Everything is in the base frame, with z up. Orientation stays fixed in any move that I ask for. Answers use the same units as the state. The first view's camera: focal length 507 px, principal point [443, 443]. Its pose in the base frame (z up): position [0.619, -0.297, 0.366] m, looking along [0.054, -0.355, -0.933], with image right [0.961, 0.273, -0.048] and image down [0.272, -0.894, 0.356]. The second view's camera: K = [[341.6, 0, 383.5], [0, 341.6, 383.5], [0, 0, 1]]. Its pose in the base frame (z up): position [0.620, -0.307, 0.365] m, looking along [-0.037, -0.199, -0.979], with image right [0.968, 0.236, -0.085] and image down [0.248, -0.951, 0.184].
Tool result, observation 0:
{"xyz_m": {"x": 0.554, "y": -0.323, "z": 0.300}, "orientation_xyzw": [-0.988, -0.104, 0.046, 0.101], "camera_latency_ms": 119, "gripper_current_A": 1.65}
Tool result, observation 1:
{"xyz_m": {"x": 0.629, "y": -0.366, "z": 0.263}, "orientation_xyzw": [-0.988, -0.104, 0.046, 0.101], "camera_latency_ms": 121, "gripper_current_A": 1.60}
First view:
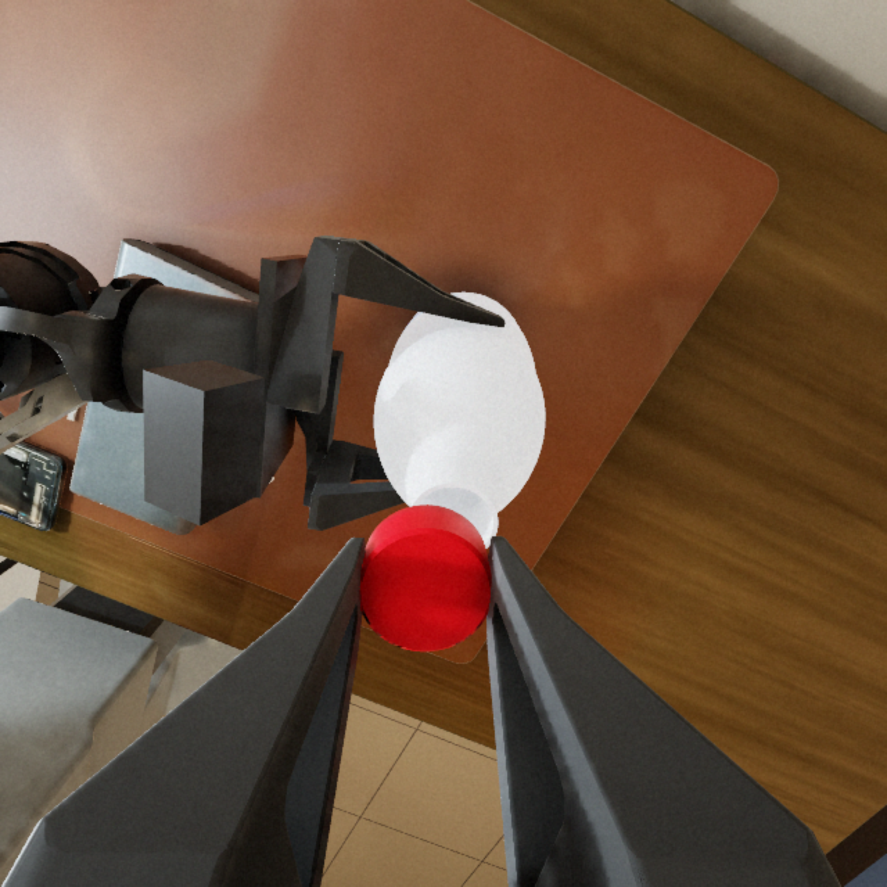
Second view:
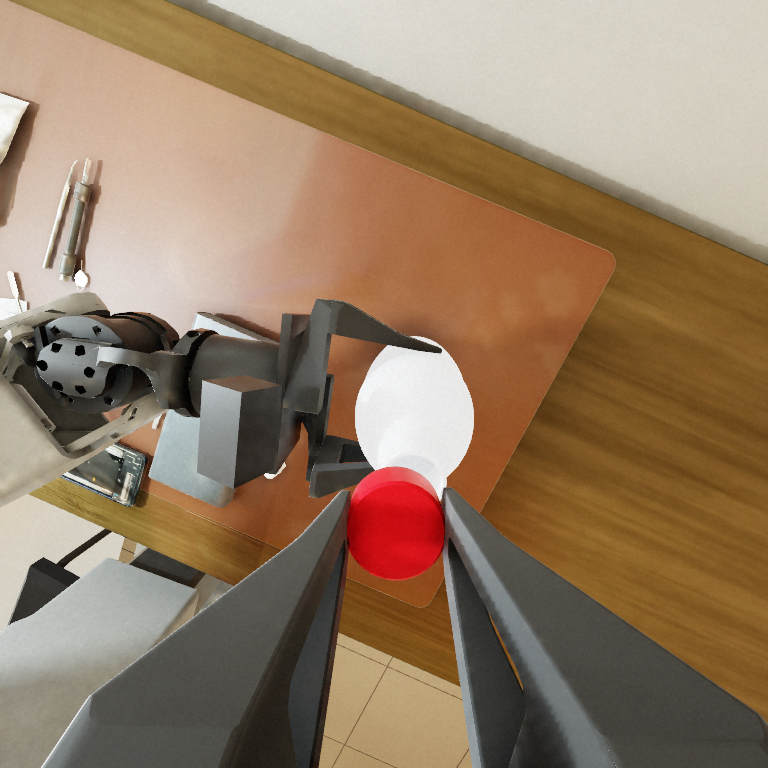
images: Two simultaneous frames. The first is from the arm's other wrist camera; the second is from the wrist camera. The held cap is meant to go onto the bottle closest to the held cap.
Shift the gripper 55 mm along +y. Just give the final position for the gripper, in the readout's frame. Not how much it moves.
{"x": 0.629, "y": -0.311, "z": 0.263}
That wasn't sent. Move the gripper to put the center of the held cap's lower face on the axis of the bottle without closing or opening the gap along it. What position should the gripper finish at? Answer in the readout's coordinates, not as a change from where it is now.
{"x": 0.634, "y": -0.361, "z": 0.263}
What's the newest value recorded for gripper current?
1.60 A
